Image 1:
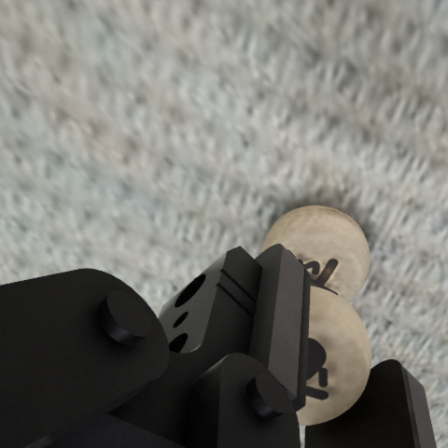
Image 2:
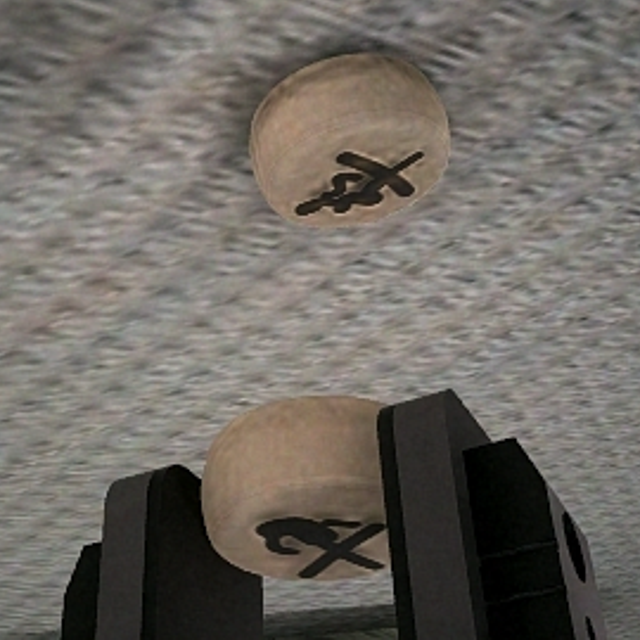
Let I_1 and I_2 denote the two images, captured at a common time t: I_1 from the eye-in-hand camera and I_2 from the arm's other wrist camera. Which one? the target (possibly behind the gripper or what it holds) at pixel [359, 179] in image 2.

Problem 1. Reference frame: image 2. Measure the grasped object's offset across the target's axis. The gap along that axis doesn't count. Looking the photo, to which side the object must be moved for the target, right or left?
Right
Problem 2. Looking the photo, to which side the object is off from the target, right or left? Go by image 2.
Left
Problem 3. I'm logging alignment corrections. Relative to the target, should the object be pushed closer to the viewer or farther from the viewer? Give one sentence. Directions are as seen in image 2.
It should be pushed farther from the viewer.
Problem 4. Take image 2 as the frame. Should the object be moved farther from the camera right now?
Yes
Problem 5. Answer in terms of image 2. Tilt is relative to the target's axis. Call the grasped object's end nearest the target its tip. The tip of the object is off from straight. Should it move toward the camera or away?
toward
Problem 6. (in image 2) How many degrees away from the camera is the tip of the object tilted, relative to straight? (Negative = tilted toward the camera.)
8°
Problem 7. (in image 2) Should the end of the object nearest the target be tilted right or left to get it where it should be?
left
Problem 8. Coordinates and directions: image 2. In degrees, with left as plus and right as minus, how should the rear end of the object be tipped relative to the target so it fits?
-8°
